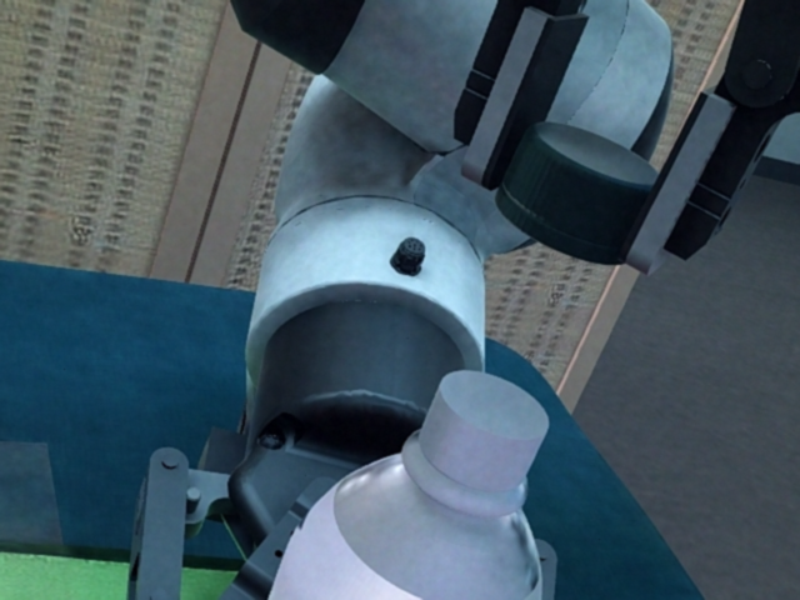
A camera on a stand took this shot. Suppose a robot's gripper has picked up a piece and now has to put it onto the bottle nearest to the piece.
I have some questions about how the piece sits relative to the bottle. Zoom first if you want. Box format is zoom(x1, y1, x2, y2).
zoom(290, 20, 750, 480)
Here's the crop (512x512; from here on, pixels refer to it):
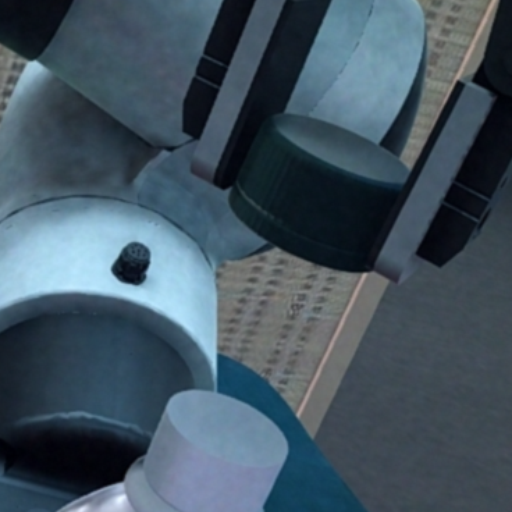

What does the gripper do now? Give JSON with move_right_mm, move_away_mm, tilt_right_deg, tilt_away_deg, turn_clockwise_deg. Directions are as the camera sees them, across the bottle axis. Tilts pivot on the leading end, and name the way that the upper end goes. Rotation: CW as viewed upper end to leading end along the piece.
{"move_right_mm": 2.0, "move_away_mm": 6.4, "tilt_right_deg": -1, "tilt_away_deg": 0, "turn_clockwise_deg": 0}

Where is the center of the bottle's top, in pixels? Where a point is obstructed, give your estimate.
(228, 426)

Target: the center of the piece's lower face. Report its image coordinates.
(304, 230)

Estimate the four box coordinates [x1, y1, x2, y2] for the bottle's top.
[167, 390, 288, 466]

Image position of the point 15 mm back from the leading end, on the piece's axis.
(337, 160)

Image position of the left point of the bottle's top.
(168, 399)

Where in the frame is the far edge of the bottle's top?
(239, 400)

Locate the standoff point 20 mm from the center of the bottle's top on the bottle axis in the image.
(264, 346)

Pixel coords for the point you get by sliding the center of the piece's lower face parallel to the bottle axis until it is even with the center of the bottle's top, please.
(213, 436)

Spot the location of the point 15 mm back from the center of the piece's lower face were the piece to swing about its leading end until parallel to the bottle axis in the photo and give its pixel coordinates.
(335, 160)
